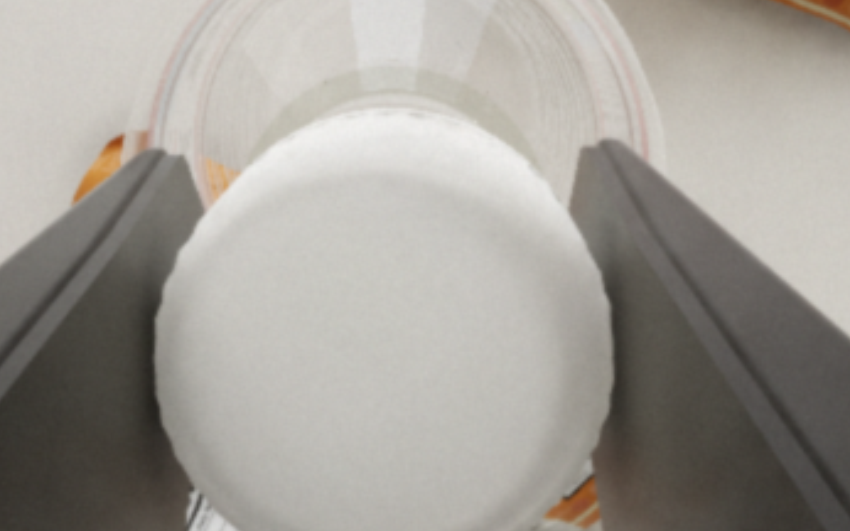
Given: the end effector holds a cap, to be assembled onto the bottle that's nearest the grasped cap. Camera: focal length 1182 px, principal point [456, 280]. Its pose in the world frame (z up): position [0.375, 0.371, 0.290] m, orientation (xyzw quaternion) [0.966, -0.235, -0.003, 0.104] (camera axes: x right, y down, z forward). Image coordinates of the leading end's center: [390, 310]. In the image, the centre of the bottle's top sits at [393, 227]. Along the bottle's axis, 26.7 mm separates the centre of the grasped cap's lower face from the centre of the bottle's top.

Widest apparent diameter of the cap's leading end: 399 px
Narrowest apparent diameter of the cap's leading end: 385 px
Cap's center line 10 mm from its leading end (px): [387, 350]
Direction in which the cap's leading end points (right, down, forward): [-0.04, -0.23, 0.97]
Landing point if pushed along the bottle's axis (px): [394, 245]
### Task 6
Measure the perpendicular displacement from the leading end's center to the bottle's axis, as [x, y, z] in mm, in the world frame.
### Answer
[0.7, 1.5, 0.0]
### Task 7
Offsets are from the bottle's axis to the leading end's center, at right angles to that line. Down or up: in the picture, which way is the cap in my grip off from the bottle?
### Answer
down
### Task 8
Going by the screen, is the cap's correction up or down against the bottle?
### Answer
The correction is up on the screen.
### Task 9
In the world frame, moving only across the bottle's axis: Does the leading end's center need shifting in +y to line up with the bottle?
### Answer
Yes
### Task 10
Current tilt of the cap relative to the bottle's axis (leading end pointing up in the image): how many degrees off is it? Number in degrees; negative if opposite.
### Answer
2
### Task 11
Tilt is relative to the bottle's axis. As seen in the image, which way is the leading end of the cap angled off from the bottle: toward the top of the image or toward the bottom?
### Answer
top
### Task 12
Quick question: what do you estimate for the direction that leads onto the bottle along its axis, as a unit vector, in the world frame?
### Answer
[0.00, 0.00, -1.00]
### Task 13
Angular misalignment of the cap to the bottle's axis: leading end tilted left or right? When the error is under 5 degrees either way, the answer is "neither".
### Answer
neither
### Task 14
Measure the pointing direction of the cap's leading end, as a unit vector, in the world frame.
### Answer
[0.02, 0.02, -1.00]
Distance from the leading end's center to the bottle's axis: 2 mm
